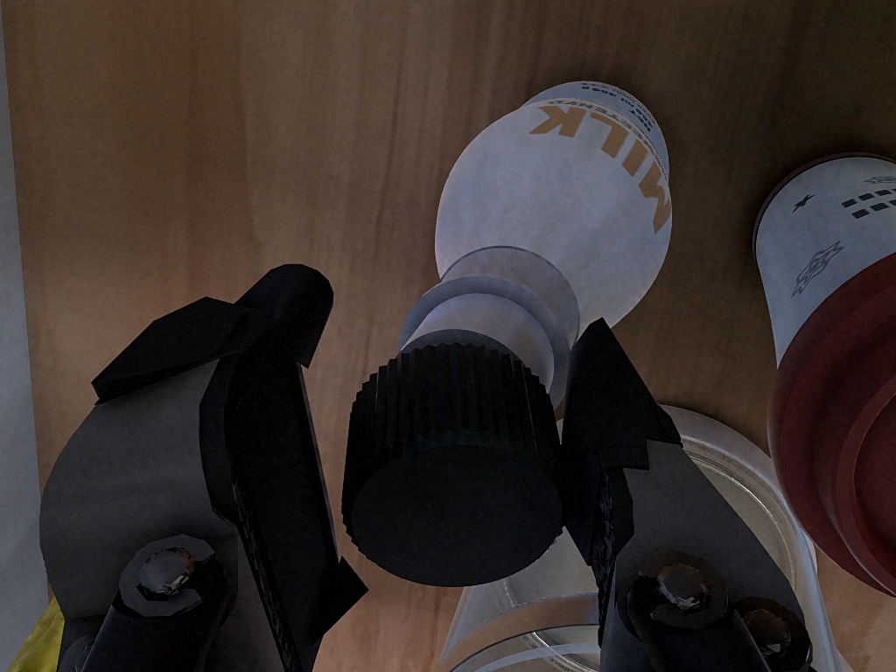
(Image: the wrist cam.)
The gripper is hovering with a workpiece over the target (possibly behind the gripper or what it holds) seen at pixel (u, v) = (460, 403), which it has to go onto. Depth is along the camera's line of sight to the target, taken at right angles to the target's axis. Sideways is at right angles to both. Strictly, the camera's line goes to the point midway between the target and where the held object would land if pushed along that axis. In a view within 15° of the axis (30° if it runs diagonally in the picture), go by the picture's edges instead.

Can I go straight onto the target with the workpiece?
No. Swing the workpiece's rear end 20 degrees to the left and 7 degrees toward the viewer, pivoting on its leading end. Then push it straight on.
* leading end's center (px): (451, 423)
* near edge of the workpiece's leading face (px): (495, 348)
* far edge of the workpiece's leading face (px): (414, 489)
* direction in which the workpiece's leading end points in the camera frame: [-0.03, -0.59, 0.81]
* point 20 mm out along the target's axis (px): (428, 466)
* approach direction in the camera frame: [0.24, -0.37, 0.90]
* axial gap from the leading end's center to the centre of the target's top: 7 mm
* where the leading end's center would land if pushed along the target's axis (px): (462, 403)
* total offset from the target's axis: 0 mm
